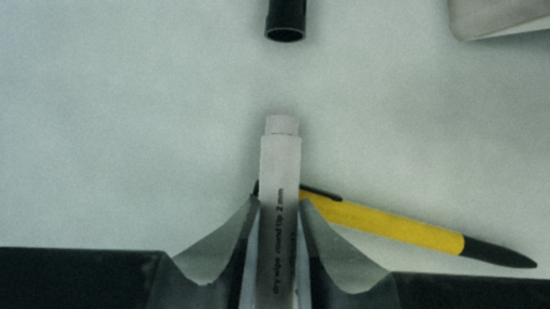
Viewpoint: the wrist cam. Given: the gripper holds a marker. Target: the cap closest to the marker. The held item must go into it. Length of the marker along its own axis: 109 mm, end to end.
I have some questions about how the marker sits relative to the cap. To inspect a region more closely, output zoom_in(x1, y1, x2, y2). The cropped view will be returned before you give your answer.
zoom_in(150, 0, 440, 290)
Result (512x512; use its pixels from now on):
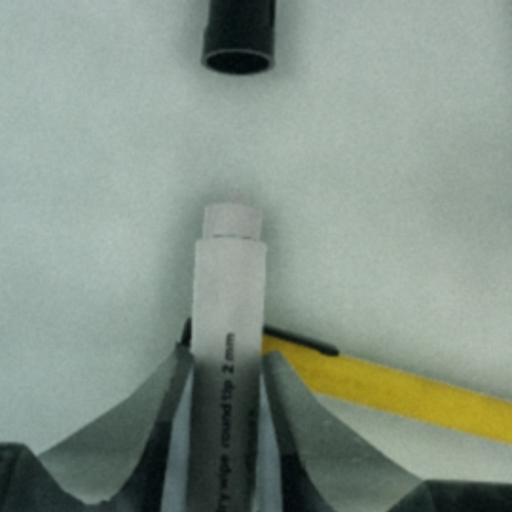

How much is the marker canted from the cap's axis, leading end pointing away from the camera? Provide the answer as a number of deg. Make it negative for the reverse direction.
6

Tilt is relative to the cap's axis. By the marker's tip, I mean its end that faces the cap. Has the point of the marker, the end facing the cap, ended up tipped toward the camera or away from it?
Away from it
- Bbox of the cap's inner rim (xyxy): [206, 51, 269, 73]
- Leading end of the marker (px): (235, 187)
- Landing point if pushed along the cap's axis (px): (239, 70)
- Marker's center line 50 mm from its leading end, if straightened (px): (226, 408)
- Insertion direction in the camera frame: [0.04, -1.00, 0.03]
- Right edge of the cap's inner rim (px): (269, 64)
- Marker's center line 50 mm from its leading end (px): (224, 411)
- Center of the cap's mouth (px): (237, 63)

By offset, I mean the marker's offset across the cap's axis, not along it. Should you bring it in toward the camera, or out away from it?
In toward the camera

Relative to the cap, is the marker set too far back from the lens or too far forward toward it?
Too far back from the lens, 4.6 mm.
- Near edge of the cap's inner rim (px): (238, 51)
